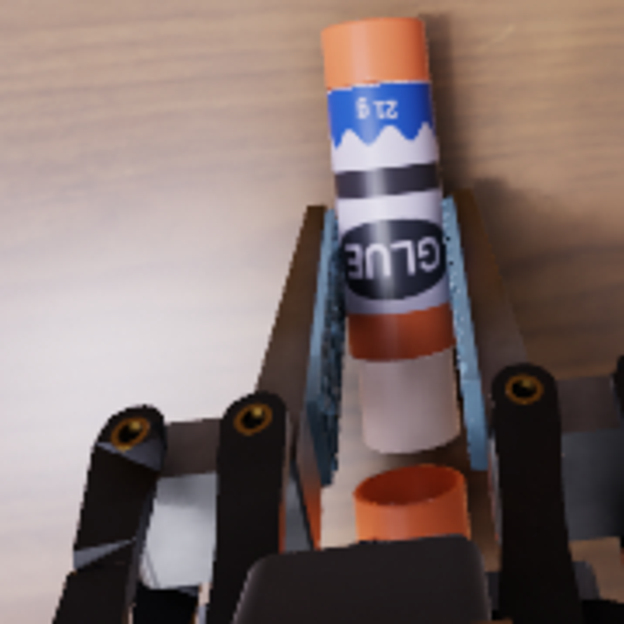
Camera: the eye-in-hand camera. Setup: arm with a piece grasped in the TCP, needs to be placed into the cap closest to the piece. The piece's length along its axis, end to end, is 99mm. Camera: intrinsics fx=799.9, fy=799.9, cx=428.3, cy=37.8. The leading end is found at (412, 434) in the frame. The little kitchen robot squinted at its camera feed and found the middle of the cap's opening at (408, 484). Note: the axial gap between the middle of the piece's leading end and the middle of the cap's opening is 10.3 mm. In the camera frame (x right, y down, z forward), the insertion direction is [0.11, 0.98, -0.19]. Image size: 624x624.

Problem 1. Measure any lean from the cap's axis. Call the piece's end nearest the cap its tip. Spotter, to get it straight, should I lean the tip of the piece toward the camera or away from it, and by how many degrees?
Toward the camera, 3°

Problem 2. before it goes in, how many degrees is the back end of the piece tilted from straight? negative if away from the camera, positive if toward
+3°

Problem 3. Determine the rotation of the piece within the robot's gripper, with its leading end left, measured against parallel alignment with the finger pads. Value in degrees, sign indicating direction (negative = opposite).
0

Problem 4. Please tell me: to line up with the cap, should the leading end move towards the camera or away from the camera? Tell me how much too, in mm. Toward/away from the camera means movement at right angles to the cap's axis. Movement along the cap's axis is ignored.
Can't tell exactly from this view: probably between 7 mm towards and 3 mm away. A closer look or another angle would help.

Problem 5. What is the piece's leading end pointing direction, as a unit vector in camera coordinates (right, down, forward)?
[0.10, 0.99, -0.13]

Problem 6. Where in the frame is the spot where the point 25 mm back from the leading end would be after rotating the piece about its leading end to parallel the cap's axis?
(401, 324)

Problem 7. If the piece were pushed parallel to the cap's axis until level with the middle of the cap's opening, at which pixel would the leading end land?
(417, 480)

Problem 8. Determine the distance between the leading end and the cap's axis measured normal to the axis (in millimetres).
3
